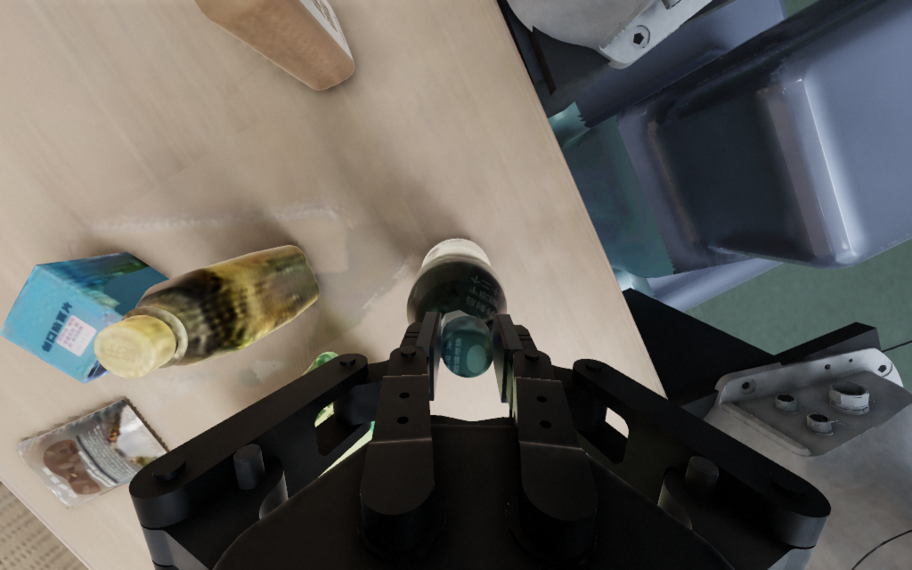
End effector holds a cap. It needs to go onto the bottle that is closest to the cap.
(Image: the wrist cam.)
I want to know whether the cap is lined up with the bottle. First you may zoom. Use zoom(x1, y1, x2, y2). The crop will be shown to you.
zoom(420, 280, 520, 380)
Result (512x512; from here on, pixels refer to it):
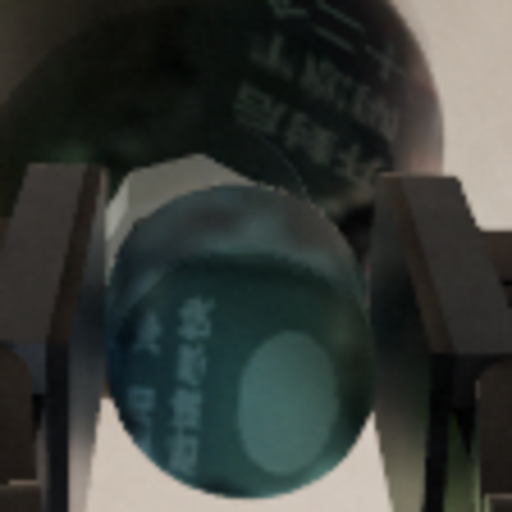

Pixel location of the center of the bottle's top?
[188, 283]

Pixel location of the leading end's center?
[237, 302]

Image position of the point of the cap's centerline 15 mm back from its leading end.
[242, 383]

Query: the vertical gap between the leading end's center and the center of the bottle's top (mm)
13.9 mm

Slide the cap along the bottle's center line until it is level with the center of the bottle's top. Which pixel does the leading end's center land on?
[232, 248]

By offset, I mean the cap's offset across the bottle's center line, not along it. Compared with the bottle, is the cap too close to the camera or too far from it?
Too close

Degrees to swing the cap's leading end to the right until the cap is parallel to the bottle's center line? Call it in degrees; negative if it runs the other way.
0
